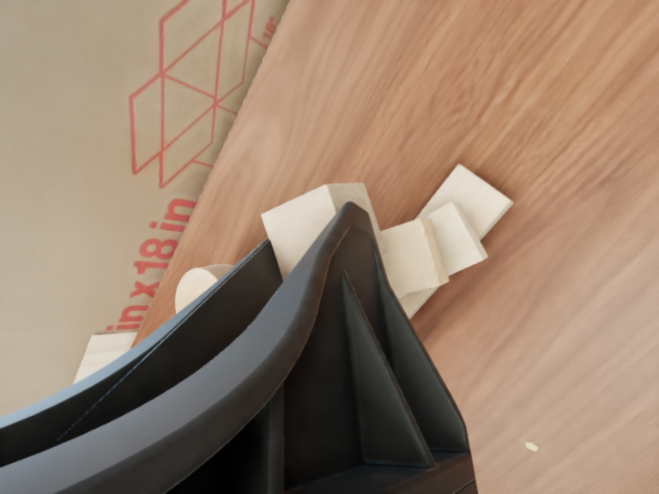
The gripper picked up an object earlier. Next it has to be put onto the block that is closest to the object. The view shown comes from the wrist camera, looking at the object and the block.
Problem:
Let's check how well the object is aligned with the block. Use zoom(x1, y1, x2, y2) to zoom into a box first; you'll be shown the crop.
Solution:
zoom(250, 120, 490, 360)
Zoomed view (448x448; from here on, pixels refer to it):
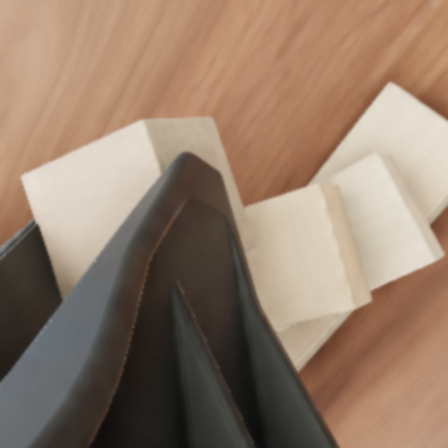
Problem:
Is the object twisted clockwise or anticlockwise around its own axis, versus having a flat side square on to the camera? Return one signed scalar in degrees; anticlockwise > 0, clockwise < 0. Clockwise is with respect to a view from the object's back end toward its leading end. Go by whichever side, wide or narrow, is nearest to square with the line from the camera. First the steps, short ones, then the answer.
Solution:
Across its leading end, its midline runs from x=154, y=142 to x=197, y=266
Square to the camera, that would run from x=158, y=140 to x=193, y=267
So it's rolled about 4° anticlockwise
=> 4
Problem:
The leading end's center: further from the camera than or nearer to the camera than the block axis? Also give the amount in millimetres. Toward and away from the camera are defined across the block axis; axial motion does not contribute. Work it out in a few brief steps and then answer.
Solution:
Leading end at x=175, y=204, block at x=277, y=261
Gap along the axis ≈ 19.8 mm
Pushed straight on, it lands at x=217, y=204
Its miss has a component of 55.3 px further from the camera
Scale that way ≈ 3.91 px/mm
Offset = 55.3 / 3.91 = 14.1 mm
=> Further, 14.1 mm
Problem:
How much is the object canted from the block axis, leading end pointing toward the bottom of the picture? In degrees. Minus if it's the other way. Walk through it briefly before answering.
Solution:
Leading end at x=175, y=204
20 mm back along its center line: x=126, y=218
If it were straight, that would be at x=123, y=204
The difference has a component of 13.7 px toward the bottom of the picture
At about 5.21 px/mm, that's 13.7 / 5.21 = 2.6 mm
Its back end leans asin(2.6 / 20) = 7° that way, so its leading end points toward the top of the picture
=> -7
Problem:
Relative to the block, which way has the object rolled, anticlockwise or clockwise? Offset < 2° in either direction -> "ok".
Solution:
ok
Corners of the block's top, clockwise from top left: x=207, y=218, x=318, y=181, x=356, y=310, x=239, y=336
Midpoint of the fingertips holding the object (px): x=126, y=190
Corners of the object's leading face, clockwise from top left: x=101, y=165, x=213, y=116, x=259, y=248, x=142, y=283
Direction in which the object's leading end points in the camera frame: [0.50, -0.17, 0.85]
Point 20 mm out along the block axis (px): x=241, y=268
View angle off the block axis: 22°
